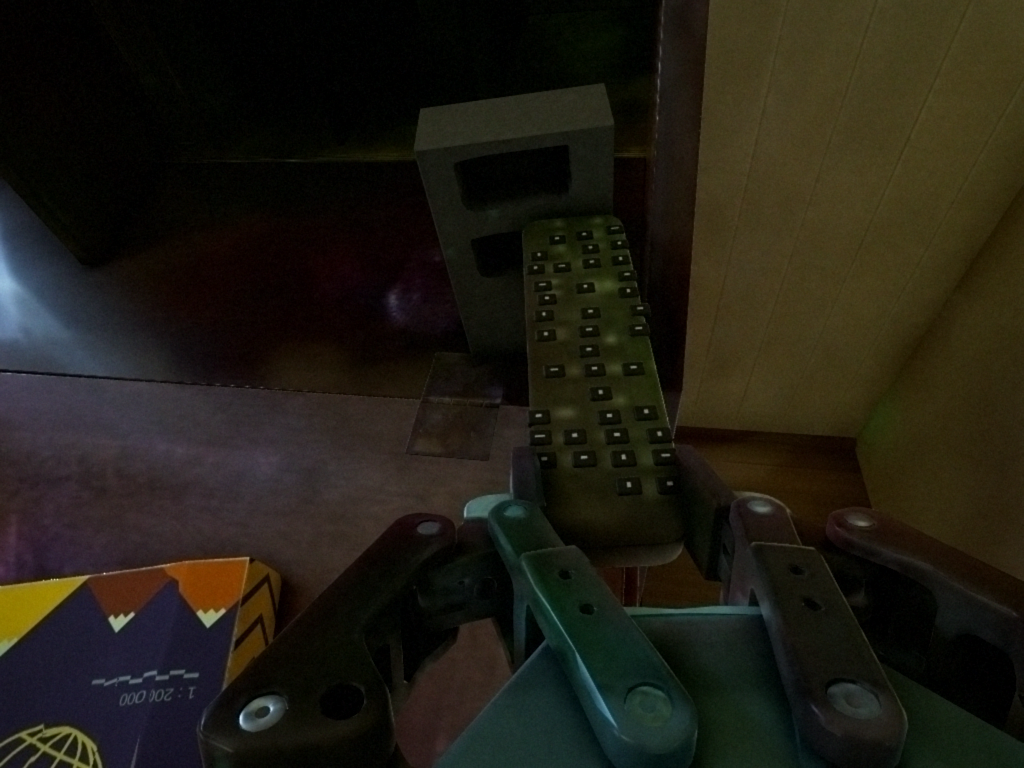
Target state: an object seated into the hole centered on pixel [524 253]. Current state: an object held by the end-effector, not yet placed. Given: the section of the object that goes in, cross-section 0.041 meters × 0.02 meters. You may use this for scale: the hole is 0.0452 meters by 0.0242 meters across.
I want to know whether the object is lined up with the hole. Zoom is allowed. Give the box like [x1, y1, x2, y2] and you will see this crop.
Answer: [360, 50, 890, 580]
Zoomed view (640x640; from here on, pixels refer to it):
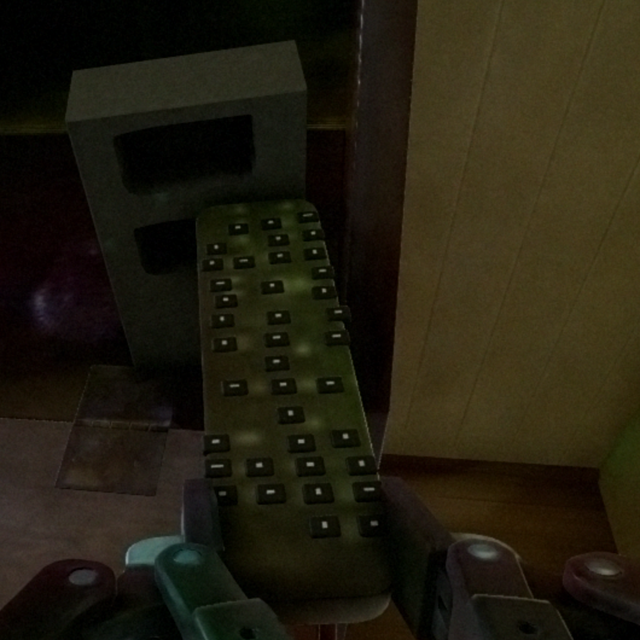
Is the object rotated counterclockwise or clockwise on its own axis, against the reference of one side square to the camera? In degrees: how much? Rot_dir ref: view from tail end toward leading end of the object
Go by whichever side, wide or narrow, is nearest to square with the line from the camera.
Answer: 5 deg clockwise
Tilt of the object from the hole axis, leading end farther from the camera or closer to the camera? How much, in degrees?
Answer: 1 deg farther
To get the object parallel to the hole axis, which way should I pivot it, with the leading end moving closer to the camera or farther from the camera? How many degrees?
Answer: 1 deg closer
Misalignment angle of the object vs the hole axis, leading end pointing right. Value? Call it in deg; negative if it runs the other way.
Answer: 0
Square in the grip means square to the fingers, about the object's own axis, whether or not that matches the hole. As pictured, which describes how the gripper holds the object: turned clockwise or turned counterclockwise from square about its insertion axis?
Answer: It's held turned counterclockwise from square.
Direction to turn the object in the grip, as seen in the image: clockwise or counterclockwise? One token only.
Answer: clockwise
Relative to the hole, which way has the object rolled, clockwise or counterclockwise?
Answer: clockwise
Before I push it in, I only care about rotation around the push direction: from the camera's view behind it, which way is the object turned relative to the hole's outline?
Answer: Clockwise
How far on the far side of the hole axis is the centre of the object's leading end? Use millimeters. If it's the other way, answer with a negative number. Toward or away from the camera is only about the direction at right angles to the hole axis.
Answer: -9.3
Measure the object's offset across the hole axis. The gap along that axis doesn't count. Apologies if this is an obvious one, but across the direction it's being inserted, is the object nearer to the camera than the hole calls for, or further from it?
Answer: nearer
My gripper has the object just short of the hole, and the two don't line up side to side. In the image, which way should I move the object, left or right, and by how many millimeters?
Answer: Left, 20.7 mm
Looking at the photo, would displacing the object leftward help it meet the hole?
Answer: Yes
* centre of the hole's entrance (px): (198, 245)
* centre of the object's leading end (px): (254, 221)
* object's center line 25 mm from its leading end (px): (260, 268)
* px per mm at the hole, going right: 2.7
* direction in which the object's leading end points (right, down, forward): [-0.02, -0.78, 0.63]
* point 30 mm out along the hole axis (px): (201, 302)
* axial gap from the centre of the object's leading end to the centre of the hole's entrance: 2.1 mm
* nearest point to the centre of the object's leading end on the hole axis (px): (199, 248)
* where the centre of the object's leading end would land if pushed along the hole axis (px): (254, 218)
